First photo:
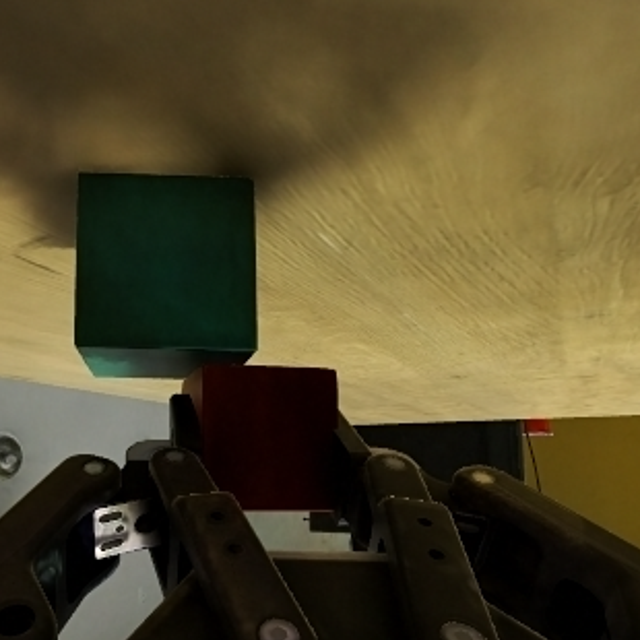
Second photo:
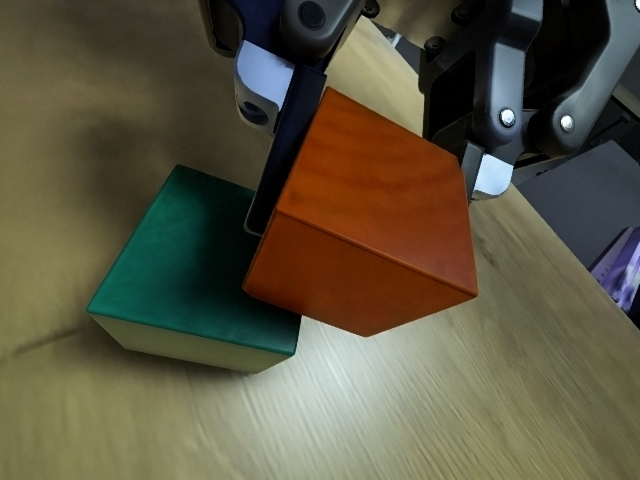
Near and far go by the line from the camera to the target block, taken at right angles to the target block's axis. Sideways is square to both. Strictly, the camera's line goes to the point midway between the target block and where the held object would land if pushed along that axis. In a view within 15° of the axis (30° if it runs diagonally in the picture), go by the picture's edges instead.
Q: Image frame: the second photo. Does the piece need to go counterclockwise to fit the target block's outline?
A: Yes
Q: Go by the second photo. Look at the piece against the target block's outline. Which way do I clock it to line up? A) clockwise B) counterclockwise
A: B
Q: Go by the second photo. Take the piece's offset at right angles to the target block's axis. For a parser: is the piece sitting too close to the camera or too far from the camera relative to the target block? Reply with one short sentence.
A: It is too far from the camera.
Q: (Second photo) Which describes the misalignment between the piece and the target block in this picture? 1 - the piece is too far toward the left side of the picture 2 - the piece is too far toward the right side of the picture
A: 2
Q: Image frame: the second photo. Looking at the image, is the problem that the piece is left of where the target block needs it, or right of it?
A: It's right of it.
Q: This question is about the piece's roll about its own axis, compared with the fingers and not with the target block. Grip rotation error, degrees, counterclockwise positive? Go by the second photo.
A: -6°
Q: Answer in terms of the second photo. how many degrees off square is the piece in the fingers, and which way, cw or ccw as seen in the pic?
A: 6° cw
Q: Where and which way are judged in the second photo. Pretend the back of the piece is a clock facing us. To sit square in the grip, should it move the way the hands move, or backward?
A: It should move backward, 6°.
